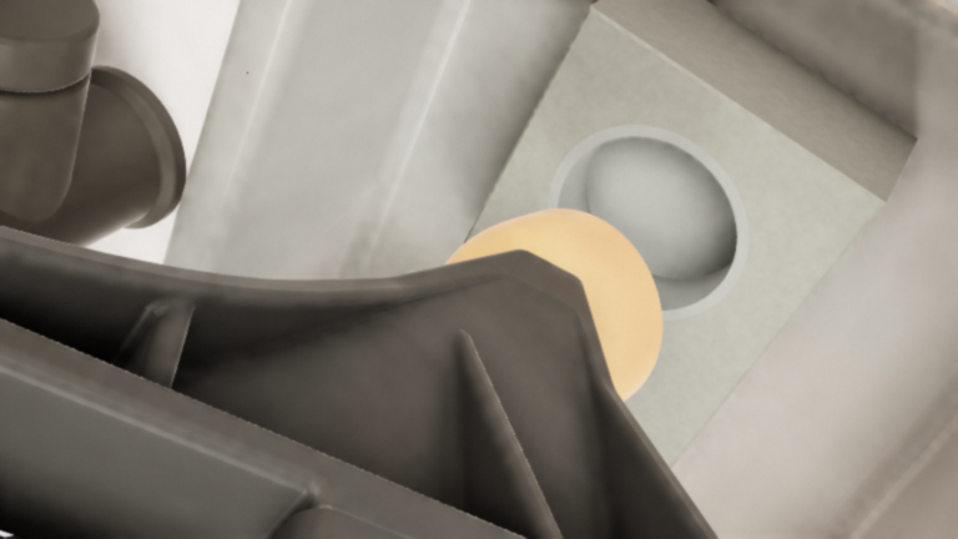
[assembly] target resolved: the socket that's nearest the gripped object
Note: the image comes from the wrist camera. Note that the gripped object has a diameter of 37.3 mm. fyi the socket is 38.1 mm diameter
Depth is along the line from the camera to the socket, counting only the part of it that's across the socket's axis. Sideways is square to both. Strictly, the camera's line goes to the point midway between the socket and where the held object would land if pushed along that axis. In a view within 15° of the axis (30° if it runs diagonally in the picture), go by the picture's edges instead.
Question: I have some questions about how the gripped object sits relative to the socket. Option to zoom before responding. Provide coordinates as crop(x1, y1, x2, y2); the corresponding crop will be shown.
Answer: crop(400, 90, 830, 520)
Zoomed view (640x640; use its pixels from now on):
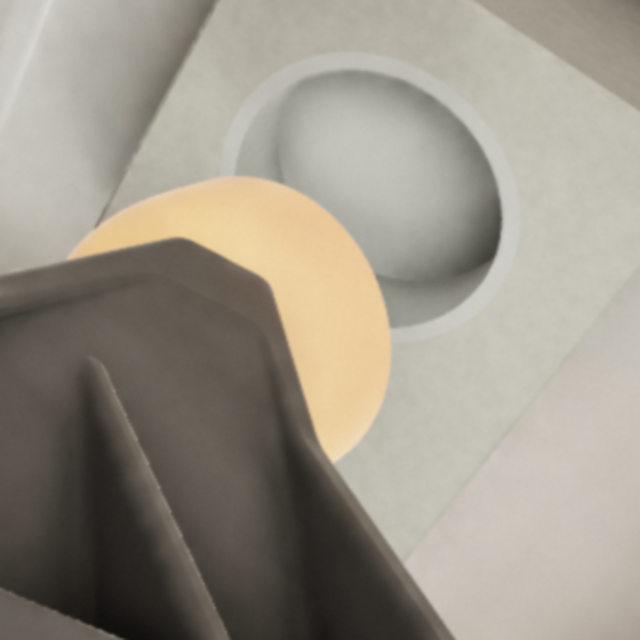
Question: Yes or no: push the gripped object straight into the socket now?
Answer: No. Tilt the gripped object's tail end 11° right and 3° away from the camera, pivoting on its leading end. Move the gripped object 0.9 mm towards the camera. Then slide it straight in.
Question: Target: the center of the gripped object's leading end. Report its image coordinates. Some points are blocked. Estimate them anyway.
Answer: (251, 327)
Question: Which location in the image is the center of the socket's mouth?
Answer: (363, 203)
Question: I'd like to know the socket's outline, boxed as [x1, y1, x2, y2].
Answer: [234, 70, 501, 328]
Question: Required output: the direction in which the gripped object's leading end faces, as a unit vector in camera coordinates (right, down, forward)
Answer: [0.56, -0.23, 0.80]
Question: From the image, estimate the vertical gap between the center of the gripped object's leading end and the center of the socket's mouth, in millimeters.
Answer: 37.7
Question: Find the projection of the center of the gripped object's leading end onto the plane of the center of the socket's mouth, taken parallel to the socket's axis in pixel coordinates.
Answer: (360, 209)
